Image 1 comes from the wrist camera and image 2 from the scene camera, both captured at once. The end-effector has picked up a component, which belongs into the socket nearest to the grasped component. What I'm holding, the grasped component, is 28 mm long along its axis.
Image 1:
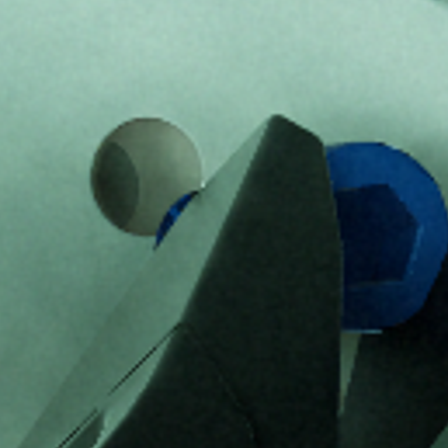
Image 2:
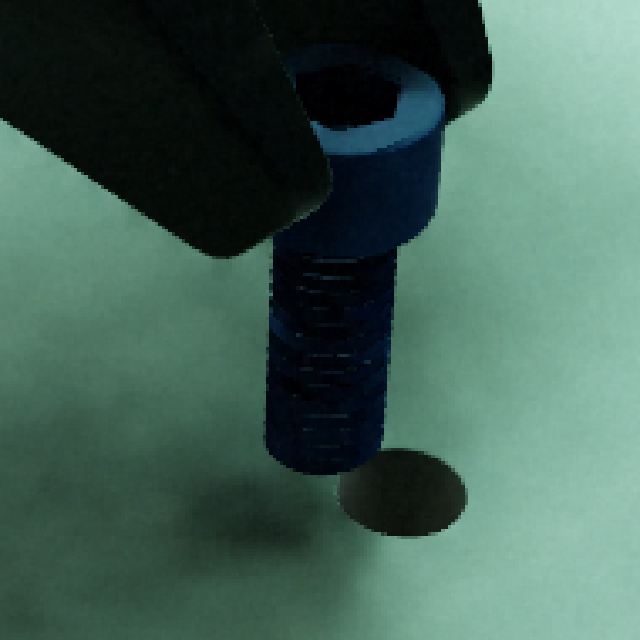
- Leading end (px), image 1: (202, 244)
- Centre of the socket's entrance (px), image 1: (148, 176)
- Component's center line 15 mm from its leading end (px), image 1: (285, 240)
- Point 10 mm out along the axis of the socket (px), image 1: (196, 166)
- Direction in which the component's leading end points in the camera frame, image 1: [-0.52, 0.16, 0.84]
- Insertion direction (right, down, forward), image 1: [-0.50, 0.19, 0.84]
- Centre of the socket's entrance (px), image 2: (402, 491)
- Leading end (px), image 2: (323, 439)
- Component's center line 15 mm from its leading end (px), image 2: (334, 265)
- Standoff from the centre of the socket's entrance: 0.005 m
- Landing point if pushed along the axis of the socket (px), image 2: (317, 495)
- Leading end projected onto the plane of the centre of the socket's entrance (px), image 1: (177, 247)
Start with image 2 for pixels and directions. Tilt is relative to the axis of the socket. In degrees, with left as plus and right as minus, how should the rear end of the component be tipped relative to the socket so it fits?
-2°
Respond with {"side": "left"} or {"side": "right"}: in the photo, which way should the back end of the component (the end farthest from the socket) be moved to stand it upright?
{"side": "right"}
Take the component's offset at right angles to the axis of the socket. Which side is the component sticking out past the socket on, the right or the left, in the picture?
left
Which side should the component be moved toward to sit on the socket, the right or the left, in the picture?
right
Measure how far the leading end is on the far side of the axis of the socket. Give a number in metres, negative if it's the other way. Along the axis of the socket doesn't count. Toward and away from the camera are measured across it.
-0.001
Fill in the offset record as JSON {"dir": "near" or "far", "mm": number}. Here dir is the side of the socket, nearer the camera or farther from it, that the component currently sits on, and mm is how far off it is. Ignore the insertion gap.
{"dir": "near", "mm": 1}
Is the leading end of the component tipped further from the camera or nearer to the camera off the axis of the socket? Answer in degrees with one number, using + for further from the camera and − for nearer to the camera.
1
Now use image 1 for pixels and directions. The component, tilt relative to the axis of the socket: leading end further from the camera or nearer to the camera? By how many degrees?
1° nearer
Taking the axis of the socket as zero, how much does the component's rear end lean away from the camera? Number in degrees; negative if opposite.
1
